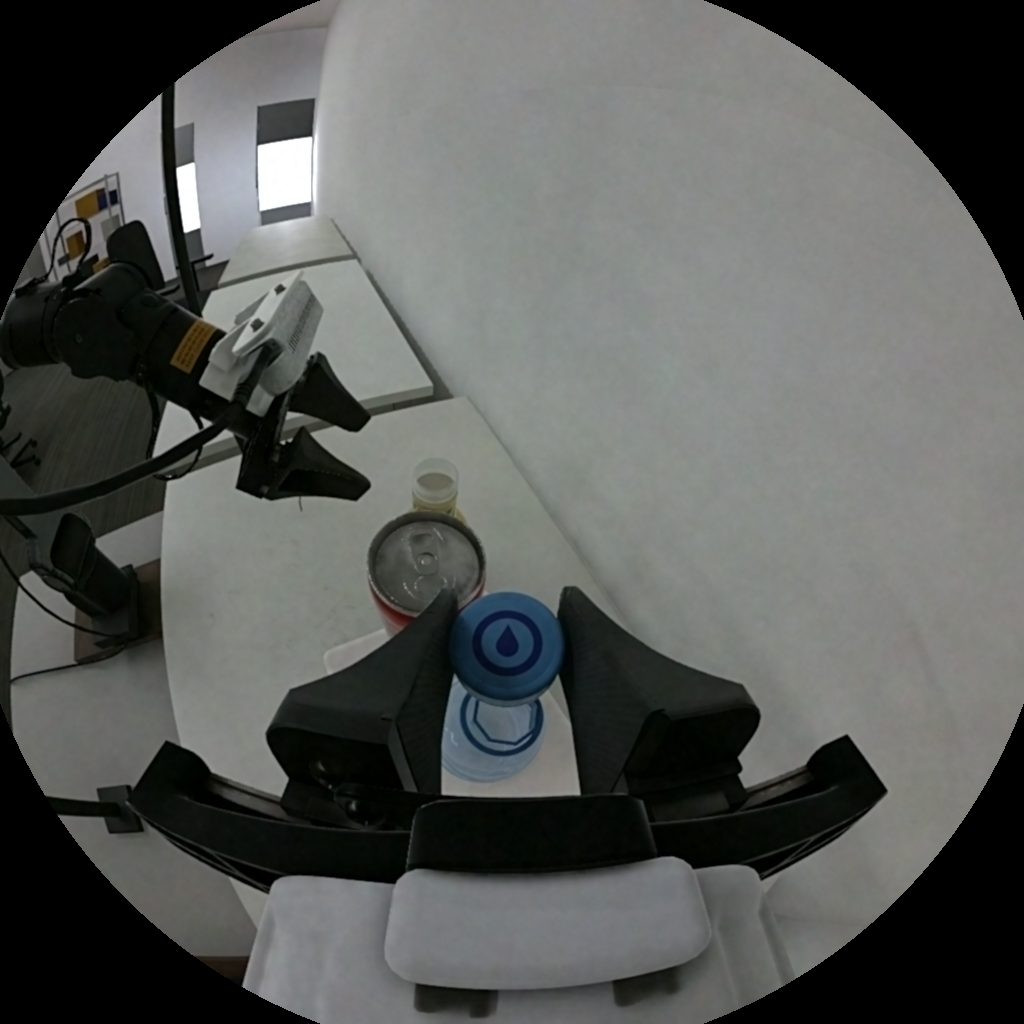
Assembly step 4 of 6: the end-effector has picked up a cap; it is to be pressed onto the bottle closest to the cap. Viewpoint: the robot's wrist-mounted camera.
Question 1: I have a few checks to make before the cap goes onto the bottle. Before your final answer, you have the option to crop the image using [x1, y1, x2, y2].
[380, 550, 600, 770]
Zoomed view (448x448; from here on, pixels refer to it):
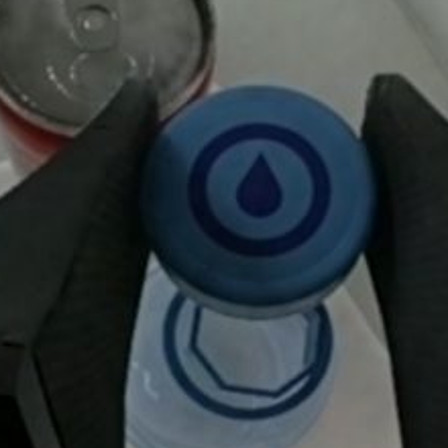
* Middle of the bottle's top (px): [258, 331]
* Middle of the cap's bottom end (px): [257, 214]
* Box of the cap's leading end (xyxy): [147, 115, 366, 320]
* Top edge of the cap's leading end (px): [257, 114]
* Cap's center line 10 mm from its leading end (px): [259, 195]
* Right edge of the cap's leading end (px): [366, 214]
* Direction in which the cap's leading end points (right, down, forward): [-0.04, 0.59, 0.80]
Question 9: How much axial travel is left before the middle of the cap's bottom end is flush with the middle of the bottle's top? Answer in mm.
Hard to tell from nearly end-on: roughly 19 to 34 mm. A look from the side would help.
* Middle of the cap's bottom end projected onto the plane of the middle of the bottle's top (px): [228, 258]
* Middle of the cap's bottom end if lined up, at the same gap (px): [296, 306]
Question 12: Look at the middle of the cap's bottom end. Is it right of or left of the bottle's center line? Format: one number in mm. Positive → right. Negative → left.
-5.5
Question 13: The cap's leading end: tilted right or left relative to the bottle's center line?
Right
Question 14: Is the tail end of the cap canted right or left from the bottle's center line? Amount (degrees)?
Left, 8°
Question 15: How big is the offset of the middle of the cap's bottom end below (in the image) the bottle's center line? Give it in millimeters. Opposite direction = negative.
-13.4
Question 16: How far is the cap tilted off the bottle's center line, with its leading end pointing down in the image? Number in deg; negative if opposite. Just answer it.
0
